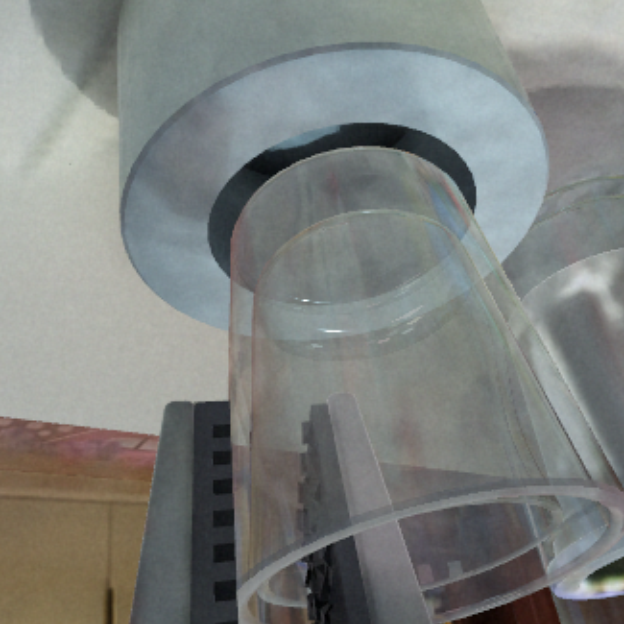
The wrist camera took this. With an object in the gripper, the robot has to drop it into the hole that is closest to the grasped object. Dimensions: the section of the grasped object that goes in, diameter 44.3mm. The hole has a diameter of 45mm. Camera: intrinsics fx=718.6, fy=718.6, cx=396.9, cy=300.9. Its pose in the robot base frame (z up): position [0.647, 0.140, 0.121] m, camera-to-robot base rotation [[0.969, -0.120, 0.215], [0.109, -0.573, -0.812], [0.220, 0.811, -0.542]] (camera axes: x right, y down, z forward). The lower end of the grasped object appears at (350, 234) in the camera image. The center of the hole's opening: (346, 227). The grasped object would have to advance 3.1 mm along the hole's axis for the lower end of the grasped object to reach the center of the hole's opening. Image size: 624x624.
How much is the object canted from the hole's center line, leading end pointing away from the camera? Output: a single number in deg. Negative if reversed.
3.1
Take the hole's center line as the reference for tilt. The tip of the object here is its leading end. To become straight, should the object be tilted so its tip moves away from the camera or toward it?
It should be tilted so its tip moves toward the camera.
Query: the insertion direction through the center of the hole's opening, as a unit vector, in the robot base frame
[0.00, 0.00, -1.00]
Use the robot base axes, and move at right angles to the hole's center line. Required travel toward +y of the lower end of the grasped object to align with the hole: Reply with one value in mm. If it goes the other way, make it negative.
-1.9
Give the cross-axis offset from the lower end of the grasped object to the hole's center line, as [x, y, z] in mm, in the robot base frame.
[0.1, -1.9, 0.0]
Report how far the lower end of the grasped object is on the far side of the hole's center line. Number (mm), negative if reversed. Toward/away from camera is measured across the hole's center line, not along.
-1.8
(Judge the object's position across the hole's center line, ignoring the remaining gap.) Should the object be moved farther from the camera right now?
Yes
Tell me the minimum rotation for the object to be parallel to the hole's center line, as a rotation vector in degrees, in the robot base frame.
[3, 0, 0]
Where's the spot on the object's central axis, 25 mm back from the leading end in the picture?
(381, 361)
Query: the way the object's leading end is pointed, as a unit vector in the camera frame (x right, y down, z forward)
[-0.22, -0.78, 0.59]
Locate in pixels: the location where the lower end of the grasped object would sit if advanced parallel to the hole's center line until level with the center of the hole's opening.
(346, 219)
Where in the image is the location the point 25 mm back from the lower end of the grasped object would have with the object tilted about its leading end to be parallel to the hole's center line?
(382, 366)
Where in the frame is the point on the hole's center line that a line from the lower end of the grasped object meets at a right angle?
(349, 241)
